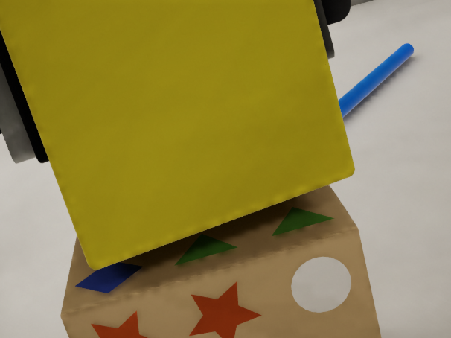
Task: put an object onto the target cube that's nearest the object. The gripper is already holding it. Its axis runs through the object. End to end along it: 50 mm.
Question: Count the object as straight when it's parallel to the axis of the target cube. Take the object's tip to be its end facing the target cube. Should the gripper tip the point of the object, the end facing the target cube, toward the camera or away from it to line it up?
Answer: Away from it
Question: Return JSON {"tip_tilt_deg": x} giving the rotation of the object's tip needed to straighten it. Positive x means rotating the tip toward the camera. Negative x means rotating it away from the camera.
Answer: {"tip_tilt_deg": -6.0}
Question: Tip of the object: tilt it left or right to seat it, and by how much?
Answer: Left by 1.6°
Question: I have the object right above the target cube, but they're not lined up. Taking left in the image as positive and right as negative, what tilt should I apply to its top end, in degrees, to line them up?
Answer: -1.6°
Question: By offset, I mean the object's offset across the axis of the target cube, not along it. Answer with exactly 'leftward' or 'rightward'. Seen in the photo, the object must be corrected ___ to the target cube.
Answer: leftward
